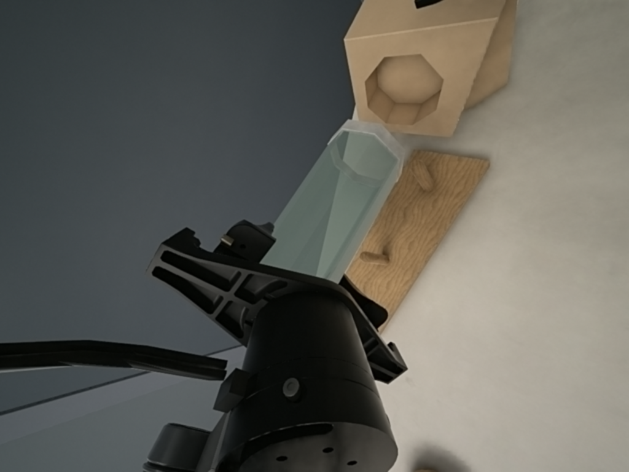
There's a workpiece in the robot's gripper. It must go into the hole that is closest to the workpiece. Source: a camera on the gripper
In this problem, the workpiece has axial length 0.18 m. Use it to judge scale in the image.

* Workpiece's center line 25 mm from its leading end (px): (355, 172)
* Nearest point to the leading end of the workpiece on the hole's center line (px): (371, 156)
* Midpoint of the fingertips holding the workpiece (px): (300, 255)
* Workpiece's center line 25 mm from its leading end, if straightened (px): (357, 174)

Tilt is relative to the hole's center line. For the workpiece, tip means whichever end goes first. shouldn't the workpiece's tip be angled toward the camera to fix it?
yes

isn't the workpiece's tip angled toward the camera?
no
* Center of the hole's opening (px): (399, 95)
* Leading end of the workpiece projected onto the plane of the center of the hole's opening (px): (395, 93)

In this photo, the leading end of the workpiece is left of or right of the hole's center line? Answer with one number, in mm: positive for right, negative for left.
-5.8

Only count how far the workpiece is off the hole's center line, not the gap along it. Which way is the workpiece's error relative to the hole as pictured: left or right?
Left
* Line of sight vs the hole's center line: 43 degrees
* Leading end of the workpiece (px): (366, 154)
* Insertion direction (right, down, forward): [0.43, -0.90, 0.11]

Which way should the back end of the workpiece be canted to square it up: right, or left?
It should be canted right.

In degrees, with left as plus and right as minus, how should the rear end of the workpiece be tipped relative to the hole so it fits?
-6°
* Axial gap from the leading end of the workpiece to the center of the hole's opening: 80.6 mm
